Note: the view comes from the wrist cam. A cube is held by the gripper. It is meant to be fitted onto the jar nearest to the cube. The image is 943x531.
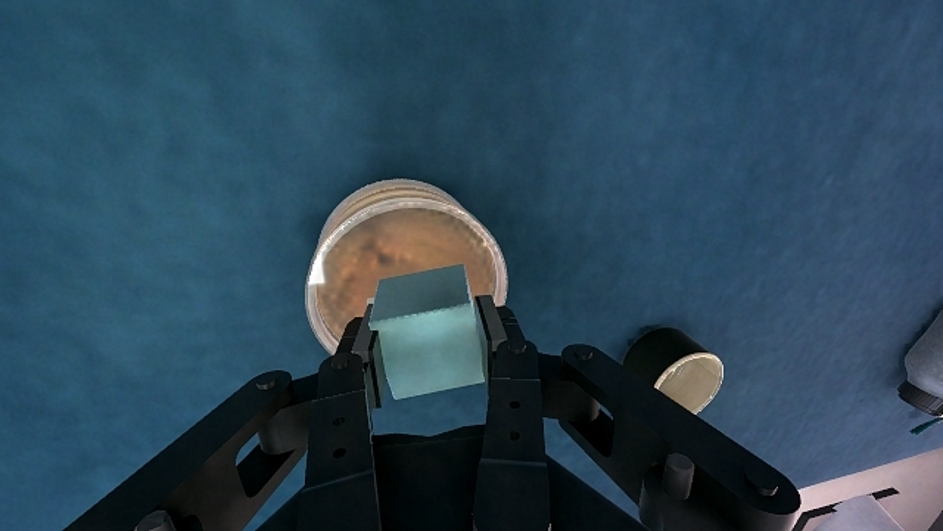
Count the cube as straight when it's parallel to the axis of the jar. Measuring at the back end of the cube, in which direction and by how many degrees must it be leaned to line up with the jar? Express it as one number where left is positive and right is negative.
-10°
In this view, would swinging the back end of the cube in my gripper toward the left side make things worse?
Yes
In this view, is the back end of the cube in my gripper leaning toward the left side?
Yes
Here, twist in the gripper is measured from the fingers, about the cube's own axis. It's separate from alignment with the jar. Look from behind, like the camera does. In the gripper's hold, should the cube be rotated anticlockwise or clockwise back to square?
It should be rotated clockwise by 8 degrees.
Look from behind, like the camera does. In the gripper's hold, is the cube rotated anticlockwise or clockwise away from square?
It's rotated anticlockwise by 8 degrees.
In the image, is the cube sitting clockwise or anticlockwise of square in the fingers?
anticlockwise
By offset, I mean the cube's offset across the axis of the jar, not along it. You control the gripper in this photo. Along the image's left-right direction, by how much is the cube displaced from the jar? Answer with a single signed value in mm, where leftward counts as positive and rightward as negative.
-5.7 mm
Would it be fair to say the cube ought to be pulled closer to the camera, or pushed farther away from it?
pulled
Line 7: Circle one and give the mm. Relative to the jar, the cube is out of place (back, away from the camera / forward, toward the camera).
Back, away from the camera, 2.0 mm
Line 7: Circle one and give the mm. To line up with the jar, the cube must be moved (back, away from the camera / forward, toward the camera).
Forward, toward the camera, 2.0 mm
